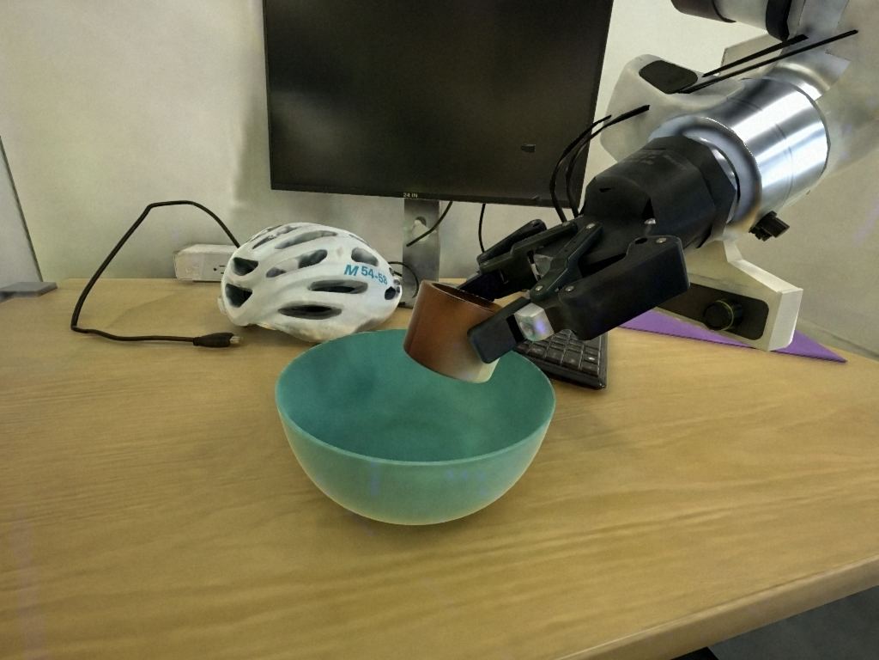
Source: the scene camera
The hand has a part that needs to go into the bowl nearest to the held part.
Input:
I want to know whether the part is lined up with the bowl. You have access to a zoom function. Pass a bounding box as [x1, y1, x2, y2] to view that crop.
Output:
[290, 130, 820, 660]
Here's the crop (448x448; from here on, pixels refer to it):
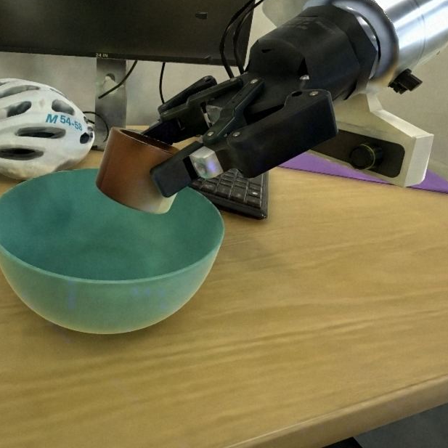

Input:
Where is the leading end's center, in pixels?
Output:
[131, 196]

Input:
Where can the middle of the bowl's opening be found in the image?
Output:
[108, 206]

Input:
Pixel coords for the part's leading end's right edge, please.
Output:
[167, 209]

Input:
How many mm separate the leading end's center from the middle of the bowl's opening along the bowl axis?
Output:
9.3 mm

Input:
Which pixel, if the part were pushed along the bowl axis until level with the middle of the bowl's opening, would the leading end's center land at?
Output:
[130, 207]

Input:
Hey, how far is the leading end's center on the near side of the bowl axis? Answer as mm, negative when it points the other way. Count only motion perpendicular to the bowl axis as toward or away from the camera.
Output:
0.2

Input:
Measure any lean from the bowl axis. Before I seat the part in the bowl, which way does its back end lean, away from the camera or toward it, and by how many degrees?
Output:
Away from the camera, by 7 degrees.

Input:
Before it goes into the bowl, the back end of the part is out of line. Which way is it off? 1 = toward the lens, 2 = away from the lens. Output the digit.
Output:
2

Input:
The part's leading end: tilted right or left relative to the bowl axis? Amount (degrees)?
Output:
Left, 17 deg

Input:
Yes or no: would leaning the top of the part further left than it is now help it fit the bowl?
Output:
yes
